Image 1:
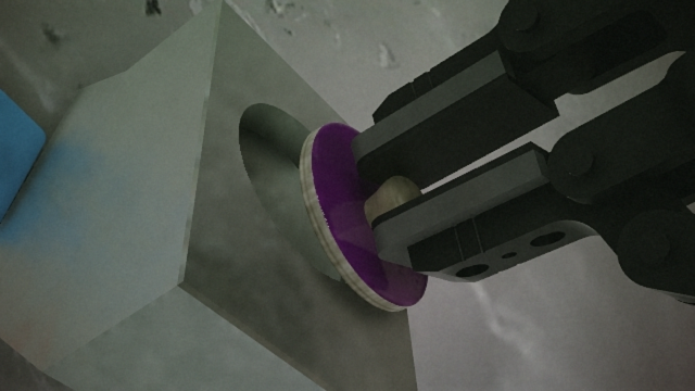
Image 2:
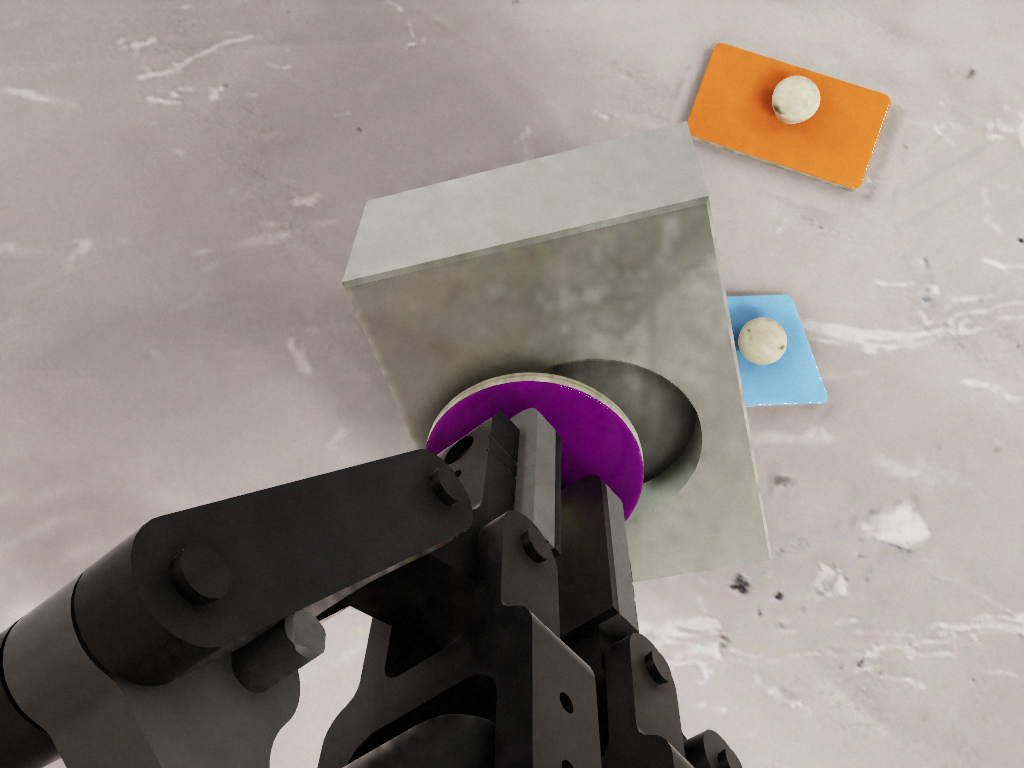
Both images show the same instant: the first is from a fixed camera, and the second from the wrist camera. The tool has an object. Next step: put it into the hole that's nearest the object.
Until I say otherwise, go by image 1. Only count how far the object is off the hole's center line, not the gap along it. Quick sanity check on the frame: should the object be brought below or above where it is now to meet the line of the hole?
Above
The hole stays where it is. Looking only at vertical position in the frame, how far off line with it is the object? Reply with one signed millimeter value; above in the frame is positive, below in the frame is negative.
-10.7 mm
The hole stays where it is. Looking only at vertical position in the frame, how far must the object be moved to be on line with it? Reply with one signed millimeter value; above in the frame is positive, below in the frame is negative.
+10.7 mm
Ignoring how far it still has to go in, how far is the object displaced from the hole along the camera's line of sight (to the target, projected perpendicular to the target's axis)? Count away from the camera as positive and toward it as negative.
+4.0 mm
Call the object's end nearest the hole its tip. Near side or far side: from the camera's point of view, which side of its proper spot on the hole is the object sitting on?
Far side
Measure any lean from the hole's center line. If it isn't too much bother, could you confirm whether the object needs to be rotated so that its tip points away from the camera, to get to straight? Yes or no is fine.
No
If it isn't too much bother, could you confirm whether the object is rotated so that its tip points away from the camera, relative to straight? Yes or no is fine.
Yes
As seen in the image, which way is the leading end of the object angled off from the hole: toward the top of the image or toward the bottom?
top
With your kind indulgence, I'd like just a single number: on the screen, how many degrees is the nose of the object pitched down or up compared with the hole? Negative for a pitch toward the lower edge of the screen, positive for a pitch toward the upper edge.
+5°
